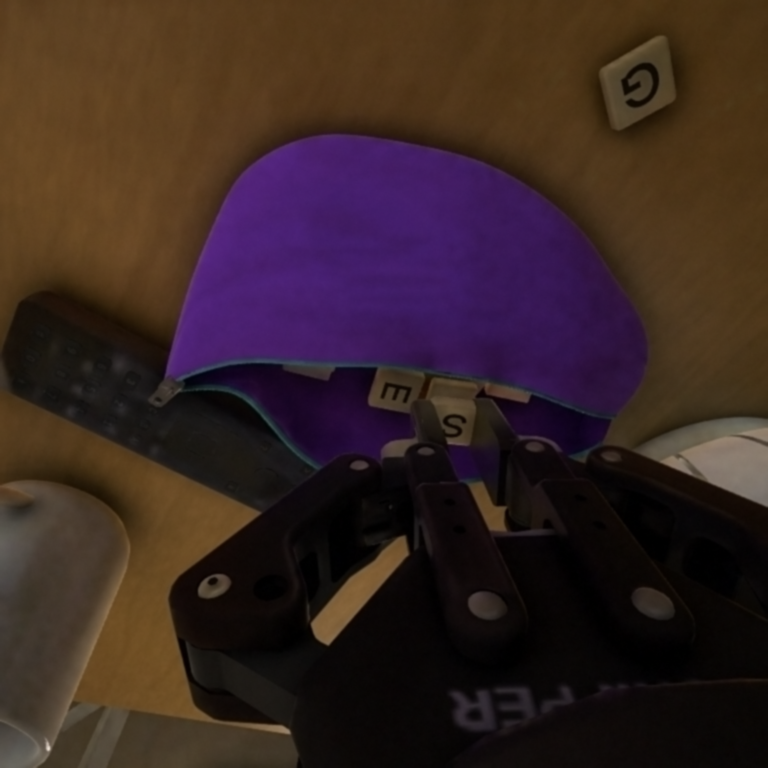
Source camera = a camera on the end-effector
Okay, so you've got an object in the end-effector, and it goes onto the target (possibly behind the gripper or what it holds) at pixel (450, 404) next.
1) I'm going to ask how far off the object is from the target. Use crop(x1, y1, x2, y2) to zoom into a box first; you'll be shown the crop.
crop(330, 280, 510, 460)
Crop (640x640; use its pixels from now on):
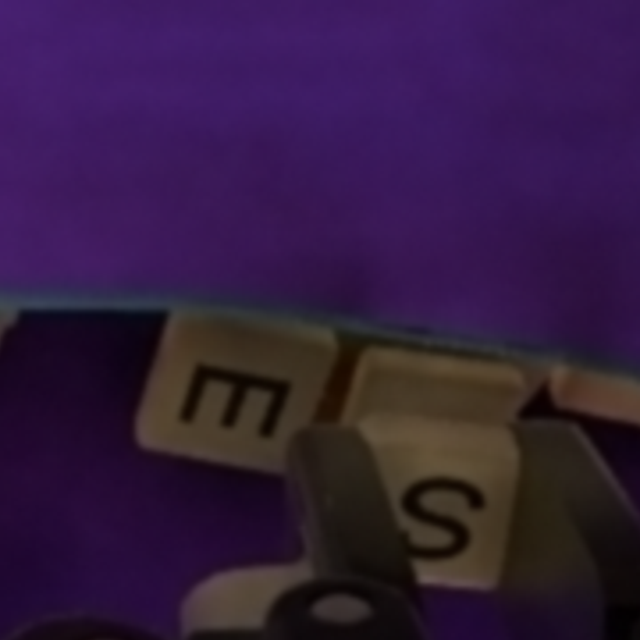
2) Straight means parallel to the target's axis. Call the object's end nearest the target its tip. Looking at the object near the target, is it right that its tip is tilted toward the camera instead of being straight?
Yes
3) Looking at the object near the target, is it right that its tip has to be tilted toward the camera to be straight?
No
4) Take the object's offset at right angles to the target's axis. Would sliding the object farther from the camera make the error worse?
No
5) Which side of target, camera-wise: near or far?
Near.
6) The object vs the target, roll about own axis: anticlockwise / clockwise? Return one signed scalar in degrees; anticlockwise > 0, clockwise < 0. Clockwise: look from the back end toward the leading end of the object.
0.2
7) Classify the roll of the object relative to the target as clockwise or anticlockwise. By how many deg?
0.2° anticlockwise
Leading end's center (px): (430, 488)
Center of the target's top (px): (427, 443)
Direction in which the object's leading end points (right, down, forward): [-0.04, -0.63, 0.78]
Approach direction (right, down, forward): [-0.04, -0.58, 0.81]
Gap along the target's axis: 19.1 mm
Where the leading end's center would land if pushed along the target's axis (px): (403, 378)
